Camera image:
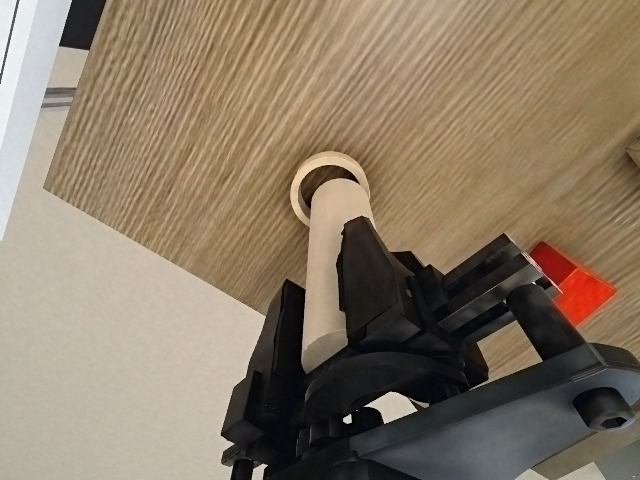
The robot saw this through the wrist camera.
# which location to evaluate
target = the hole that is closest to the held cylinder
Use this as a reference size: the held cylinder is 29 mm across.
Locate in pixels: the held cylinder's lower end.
[339, 204]
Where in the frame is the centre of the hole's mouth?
[329, 197]
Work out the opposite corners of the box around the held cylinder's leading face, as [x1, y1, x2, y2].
[311, 178, 368, 228]
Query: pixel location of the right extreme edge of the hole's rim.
[362, 197]
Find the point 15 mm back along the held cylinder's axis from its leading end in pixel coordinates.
[341, 220]
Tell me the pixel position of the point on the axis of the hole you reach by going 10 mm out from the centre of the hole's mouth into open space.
[329, 203]
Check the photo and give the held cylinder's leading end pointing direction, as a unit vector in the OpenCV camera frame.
[0.01, -0.57, 0.82]
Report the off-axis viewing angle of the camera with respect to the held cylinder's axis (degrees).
29
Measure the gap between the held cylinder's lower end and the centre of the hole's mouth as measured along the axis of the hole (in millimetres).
2.9
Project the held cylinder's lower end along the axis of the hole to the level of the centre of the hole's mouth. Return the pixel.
[339, 202]
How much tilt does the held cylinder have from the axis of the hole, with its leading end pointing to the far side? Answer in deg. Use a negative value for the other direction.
-9
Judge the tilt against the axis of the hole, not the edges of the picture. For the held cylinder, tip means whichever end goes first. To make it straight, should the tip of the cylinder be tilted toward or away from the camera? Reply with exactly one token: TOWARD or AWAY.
AWAY
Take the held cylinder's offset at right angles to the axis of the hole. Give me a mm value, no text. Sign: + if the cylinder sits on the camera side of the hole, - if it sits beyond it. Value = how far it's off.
-3.1
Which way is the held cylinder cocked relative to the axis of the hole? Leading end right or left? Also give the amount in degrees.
2° left
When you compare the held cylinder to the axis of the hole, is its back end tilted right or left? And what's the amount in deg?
2° right
